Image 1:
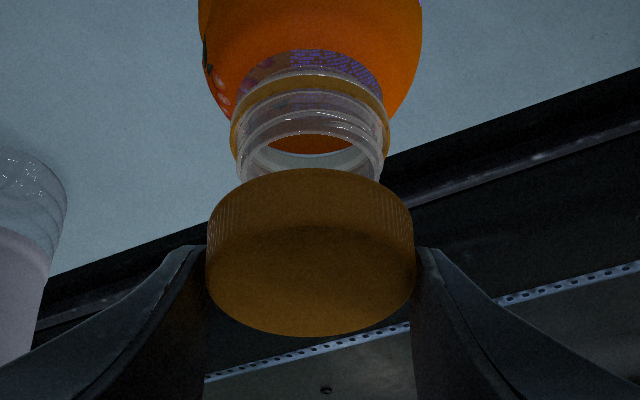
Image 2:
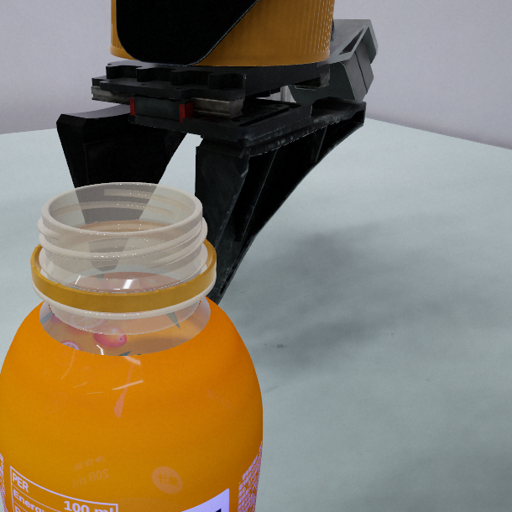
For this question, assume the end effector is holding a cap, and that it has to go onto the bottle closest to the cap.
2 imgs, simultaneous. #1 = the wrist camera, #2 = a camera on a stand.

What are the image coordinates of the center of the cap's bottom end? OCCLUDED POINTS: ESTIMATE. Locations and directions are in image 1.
(310, 235)
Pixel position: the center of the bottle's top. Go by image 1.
(310, 178)
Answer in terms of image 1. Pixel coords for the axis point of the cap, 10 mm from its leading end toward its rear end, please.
(311, 279)
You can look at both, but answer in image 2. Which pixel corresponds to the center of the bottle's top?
(122, 204)
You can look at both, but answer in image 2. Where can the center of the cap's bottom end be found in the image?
(217, 53)
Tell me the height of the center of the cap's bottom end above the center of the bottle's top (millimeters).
29.7
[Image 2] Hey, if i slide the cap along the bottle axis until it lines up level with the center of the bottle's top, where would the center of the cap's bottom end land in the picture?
(212, 205)
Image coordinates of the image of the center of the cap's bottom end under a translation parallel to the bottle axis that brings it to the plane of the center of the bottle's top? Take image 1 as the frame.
(310, 124)
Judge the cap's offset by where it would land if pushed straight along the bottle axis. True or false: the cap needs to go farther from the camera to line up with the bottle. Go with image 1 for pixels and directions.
True
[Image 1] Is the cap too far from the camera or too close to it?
Too close to the camera, by 18.7 mm.
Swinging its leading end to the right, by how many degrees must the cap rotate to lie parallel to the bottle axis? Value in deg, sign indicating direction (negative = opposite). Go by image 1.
1
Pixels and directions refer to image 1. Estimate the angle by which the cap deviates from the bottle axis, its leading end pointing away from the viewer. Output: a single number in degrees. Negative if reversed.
2
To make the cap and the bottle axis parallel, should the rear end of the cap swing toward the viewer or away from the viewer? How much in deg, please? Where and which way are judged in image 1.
2° away
